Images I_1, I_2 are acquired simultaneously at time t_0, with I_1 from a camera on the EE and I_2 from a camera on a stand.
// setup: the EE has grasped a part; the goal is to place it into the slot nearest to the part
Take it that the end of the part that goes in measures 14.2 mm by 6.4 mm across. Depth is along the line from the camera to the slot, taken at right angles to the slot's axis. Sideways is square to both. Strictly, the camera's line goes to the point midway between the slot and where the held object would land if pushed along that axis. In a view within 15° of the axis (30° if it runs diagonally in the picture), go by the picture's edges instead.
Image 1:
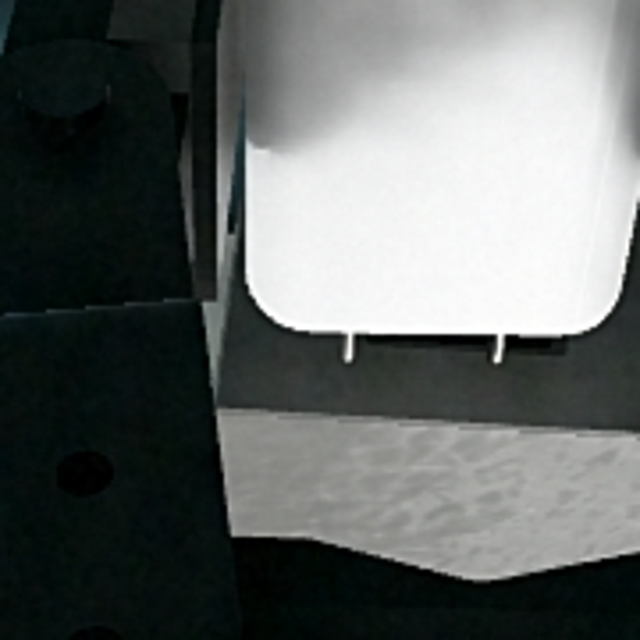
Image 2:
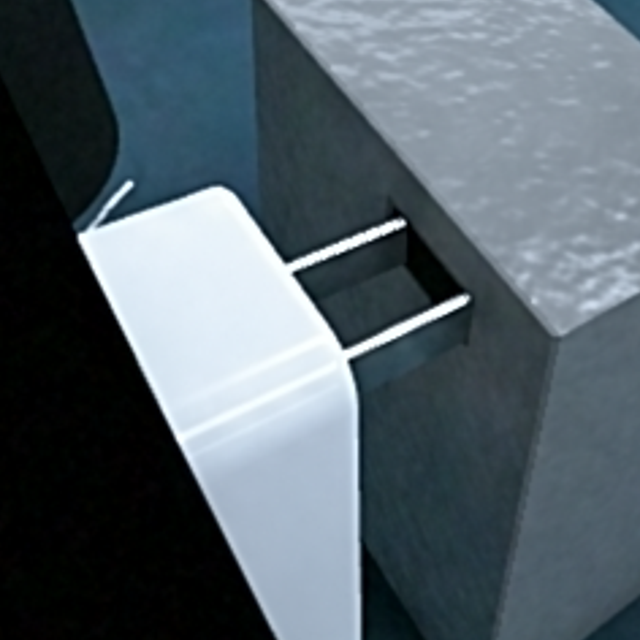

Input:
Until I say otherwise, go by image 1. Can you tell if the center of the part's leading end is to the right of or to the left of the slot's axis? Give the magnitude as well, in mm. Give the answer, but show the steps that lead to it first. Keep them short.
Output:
Leading end at (420, 334), slot at (467, 311)
Gap along the axis ≈ 1.6 mm
Pushed straight in, it lands at (420, 345)
Its miss has a component of 44.6 px to the left
Scale that way ≈ 11.45 px/mm
Offset = 44.6 / 11.45 = 3.9 mm
Final answer: left, 3.9 mm

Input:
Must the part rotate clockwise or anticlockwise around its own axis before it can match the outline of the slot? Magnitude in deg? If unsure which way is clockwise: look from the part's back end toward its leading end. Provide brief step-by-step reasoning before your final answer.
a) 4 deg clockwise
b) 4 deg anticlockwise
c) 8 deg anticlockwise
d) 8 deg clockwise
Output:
Across its leading end, its midline runs from (338, 333) to (502, 335)
Matched to the slot, that would run from (338, 328) to (503, 340)
So it's rolled about 4° anticlockwise
Final answer: a

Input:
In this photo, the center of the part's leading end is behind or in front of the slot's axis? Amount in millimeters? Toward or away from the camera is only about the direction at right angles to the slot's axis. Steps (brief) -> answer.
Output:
Image 1: leading end at (420, 334), slot at (467, 311)
Image 2: leading end at (435, 276), slot at (426, 269)
Let g be the gap along the axis, d the offset away from image 1's camera, and s the offset to the right in image 1
s ≈ -3.9 mm
In image 1 it looks -2.3 mm out along the axis: 0.59 g + 0.81 d + 0.01 s = -2.3
In image 2 it looks -0.6 mm out along the axis: 0.93 g + 0.31 d + 0.21 s = -0.6
Solving: g = 1.5 mm, d = -3.9 mm
Final answer: in front, 3.9 mm
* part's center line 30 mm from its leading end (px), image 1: (442, 103)
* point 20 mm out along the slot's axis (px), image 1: (479, 164)
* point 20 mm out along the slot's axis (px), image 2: (247, 352)
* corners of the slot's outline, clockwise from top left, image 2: (392, 204), (466, 294), (461, 337), (390, 247)
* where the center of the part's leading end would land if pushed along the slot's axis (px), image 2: (448, 270)

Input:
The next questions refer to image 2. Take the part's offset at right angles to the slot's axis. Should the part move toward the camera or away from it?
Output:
away
